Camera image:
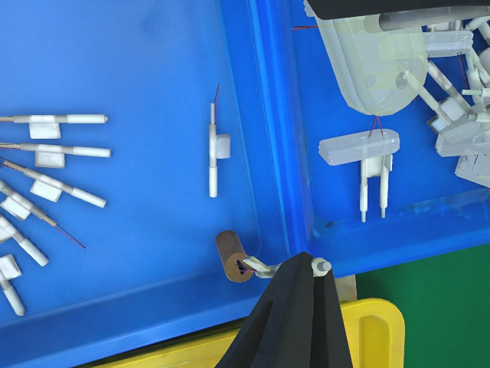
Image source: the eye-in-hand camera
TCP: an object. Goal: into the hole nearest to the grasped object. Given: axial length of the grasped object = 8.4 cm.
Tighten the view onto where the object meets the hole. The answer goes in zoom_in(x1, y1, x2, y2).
zoom_in(190, 210, 290, 310)
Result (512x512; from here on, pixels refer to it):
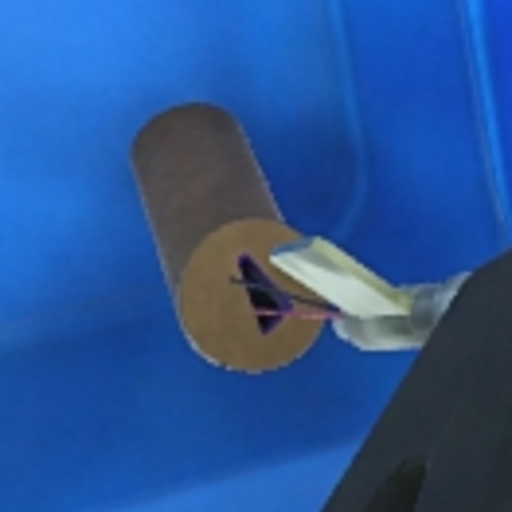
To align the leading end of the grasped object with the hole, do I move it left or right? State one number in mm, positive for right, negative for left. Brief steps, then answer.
Leading end at (242, 296), hole at (254, 293)
Gap along the axis ≈ 26.7 mm
Pushed straight in, it lands at (228, 303)
Its miss has a component of 25.9 px left
Scale that way ≈ 9.33 px/mm
Offset = 25.9 / 9.33 = 2.8 mm
Answer: 2.8
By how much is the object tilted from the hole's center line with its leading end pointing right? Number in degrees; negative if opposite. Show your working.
Leading end at (242, 296)
50 mm back along its center line: (436, 263)
If it were straight, that would be at (281, 273)
The difference has a component of 156.9 px right
At about 14.78 px/mm, that's 156.9 / 14.78 = 10.6 mm
Its back end leans asin(10.6 / 50) = 12° that way, so its leading end points left
Answer: -12
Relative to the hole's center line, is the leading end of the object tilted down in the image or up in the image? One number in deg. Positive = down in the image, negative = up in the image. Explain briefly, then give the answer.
Leading end at (242, 296)
50 mm back along its center line: (436, 263)
If it were straight, that would be at (281, 273)
The difference has a component of 11.0 px up in the image
At about 15.32 px/mm, that's 11.0 / 15.32 = 0.7 mm
Its back end leans asin(0.7 / 50) = 1° that way, so its leading end points down in the image
Answer: 1
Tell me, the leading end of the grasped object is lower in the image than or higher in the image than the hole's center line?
Lower
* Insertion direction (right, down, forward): [-0.07, 0.25, 0.96]
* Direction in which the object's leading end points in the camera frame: [-0.28, 0.26, 0.92]
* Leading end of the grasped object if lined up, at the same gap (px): (271, 284)
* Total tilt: 12 degrees
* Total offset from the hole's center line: 3.0 mm
